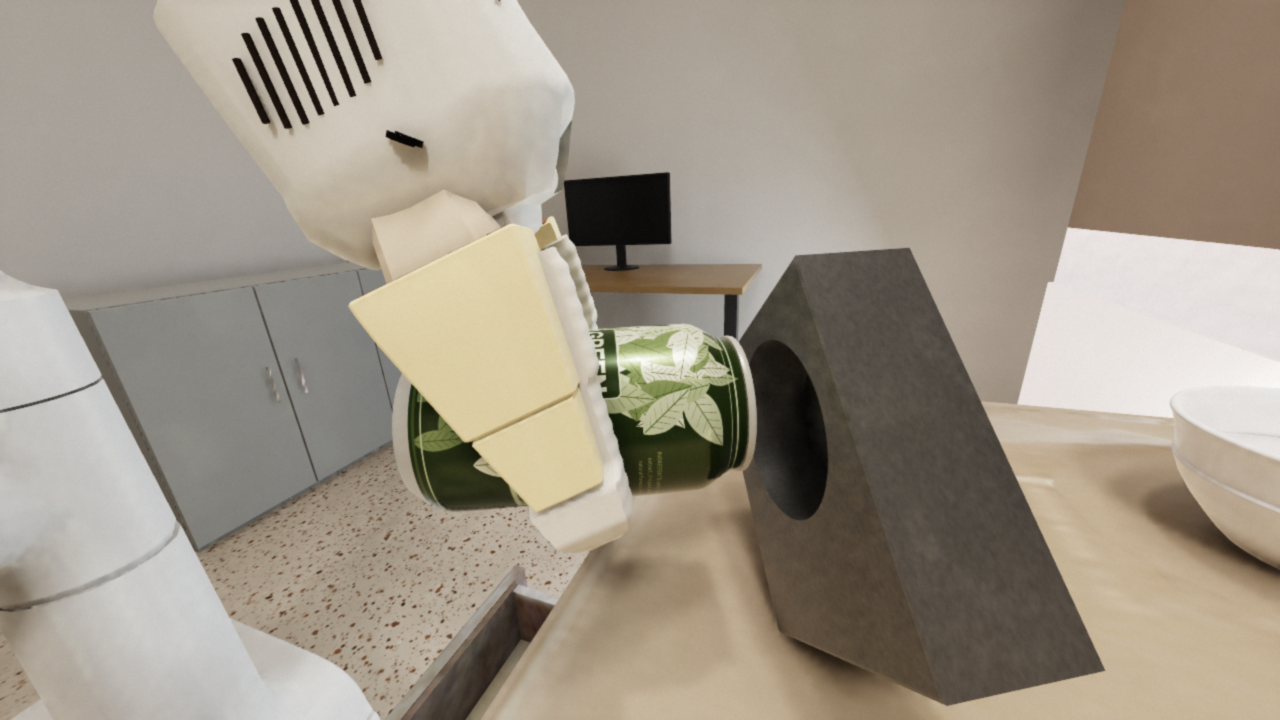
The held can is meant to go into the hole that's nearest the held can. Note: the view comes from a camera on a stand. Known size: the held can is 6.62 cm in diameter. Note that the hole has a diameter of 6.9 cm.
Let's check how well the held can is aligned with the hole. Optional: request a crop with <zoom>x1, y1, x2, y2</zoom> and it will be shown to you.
<zoom>250, 20, 930, 700</zoom>
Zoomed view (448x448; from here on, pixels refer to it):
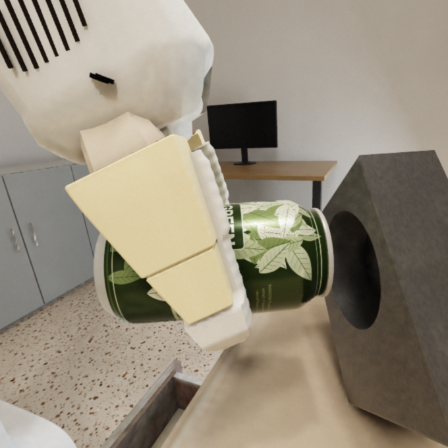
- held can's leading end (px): [318, 251]
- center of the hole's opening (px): [348, 268]
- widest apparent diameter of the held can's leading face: 89 px
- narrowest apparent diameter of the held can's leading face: 26 px
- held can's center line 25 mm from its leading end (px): [279, 254]
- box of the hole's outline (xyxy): [326, 210, 380, 329]
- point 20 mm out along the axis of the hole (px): [315, 272]
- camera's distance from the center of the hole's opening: 18.2 cm
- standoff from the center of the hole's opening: 13.8 mm
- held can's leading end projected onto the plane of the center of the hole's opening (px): [340, 249]
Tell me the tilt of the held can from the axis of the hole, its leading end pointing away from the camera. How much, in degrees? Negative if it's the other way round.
-3
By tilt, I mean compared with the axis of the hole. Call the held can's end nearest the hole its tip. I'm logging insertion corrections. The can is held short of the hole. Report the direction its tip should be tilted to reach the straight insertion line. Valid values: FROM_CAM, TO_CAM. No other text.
FROM_CAM
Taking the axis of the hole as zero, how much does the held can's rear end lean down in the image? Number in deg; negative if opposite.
-2
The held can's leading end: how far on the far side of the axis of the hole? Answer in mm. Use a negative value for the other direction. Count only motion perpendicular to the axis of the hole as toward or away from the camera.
7.1
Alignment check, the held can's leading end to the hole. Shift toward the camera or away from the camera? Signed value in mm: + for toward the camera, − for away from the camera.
7.1
